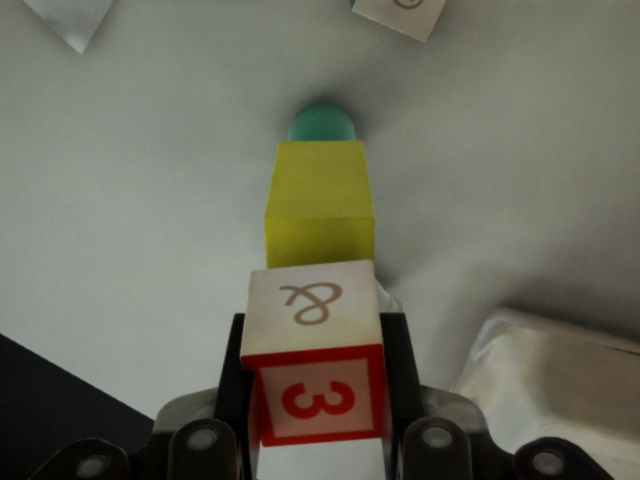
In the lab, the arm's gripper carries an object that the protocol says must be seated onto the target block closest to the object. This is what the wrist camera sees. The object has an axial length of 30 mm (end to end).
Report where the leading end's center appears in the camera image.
(317, 310)
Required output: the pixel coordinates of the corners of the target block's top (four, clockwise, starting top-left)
(262, 217), (375, 216), (373, 311), (268, 312)
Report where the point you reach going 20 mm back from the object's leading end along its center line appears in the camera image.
(318, 366)
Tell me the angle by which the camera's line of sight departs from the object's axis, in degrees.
41
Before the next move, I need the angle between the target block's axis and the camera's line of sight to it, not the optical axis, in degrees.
30
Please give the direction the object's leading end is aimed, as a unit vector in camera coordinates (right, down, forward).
[-0.01, -0.57, 0.82]
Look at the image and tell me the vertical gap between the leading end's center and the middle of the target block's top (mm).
9.2
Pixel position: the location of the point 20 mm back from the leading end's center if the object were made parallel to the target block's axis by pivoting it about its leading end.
(316, 358)
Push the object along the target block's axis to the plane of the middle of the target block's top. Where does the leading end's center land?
(317, 291)
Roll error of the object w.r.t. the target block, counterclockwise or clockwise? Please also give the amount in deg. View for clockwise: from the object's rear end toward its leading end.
5° counterclockwise
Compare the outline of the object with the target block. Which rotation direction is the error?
Counterclockwise
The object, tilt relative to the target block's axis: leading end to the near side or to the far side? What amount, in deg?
7° to the near side
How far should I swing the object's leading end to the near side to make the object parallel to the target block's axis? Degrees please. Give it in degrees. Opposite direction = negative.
-7
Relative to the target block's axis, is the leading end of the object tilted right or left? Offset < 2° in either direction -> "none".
none
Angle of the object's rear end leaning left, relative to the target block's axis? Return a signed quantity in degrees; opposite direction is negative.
-1
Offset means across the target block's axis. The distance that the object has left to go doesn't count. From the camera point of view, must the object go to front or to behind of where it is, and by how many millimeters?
To front, 7.7 mm
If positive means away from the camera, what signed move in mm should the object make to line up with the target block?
-7.7 mm
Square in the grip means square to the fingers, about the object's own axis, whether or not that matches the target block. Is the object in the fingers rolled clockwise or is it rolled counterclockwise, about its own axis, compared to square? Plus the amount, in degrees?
6° counterclockwise
